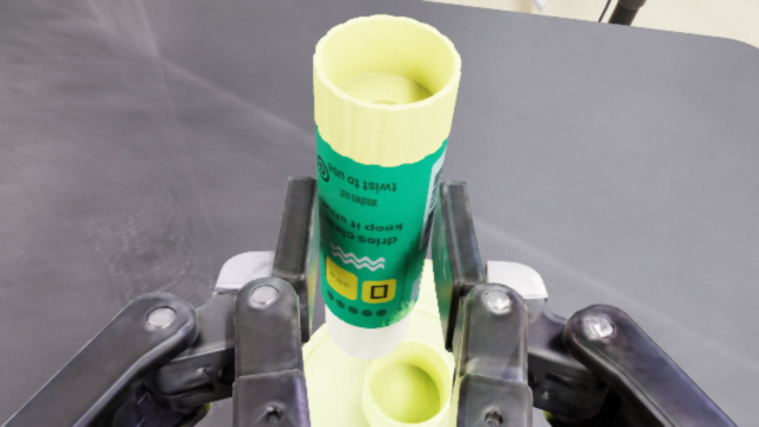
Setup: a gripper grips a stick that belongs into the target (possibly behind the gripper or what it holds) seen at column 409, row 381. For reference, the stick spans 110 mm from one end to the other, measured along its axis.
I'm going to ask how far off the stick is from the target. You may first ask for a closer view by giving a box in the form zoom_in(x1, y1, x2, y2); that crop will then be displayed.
zoom_in(150, 7, 570, 427)
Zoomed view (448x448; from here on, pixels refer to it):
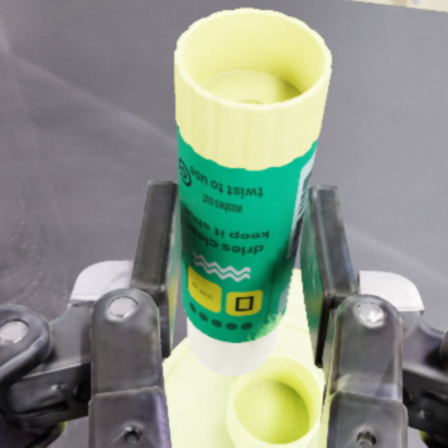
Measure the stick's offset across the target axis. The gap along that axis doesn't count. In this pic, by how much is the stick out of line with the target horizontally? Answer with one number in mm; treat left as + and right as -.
+17.6 mm
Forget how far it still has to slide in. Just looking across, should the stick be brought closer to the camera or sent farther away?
closer
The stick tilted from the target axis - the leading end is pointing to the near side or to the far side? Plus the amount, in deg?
near side, 10°
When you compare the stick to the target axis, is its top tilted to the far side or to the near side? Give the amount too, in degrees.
far side, 10°
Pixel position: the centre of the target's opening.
[277, 399]
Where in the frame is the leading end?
[231, 339]
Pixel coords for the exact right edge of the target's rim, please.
[320, 408]
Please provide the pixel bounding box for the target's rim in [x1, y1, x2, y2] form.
[232, 356, 321, 444]
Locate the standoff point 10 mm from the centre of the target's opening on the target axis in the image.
[280, 391]
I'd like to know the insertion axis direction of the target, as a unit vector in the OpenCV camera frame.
[-0.05, 0.47, 0.88]
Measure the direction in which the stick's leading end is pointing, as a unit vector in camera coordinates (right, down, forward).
[-0.05, 0.62, 0.78]
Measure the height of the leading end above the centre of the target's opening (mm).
11.2 mm
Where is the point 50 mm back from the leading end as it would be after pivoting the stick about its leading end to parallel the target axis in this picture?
[237, 274]
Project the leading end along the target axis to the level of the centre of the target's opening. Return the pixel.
[230, 351]
